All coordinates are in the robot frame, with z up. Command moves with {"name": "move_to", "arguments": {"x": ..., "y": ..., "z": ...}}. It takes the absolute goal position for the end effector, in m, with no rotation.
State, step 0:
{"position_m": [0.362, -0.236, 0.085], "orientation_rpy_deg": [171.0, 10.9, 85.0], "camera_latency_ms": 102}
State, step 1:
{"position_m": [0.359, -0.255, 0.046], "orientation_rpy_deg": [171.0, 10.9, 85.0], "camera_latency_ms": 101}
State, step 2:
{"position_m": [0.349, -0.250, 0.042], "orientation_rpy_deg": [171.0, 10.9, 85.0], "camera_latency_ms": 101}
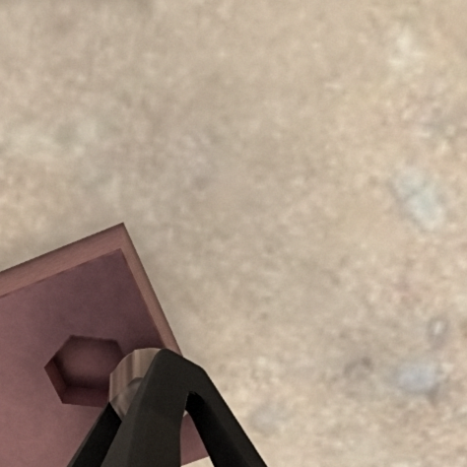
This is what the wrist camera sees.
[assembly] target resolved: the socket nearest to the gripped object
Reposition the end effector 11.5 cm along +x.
{"name": "move_to", "arguments": {"x": 0.464, "y": -0.250, "z": 0.042}}
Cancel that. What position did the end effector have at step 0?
[0.362, -0.236, 0.085]
